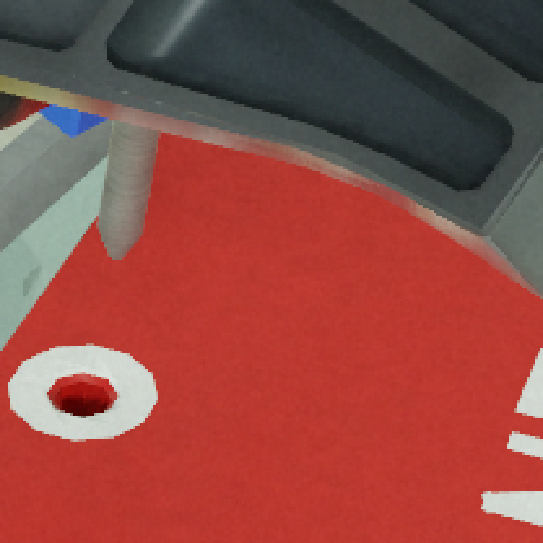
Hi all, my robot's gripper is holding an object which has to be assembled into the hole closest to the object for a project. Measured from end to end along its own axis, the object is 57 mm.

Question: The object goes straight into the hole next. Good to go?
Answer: No. Tilt the object's upper end 5.5° left and 6.5° farther from the camera, pivoting on its leading end. Move the object 4.0 mm left and 1.9 mm farther from the camera. Then guide it straight in.
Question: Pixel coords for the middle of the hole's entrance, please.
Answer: (82, 391)
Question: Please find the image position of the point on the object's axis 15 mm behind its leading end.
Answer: (130, 168)
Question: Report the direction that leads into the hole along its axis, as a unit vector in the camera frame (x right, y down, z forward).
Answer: [0.00, 0.80, 0.60]
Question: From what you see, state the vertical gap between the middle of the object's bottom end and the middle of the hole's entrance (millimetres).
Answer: 24.5
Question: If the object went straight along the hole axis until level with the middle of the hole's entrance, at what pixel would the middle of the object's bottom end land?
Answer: (111, 401)
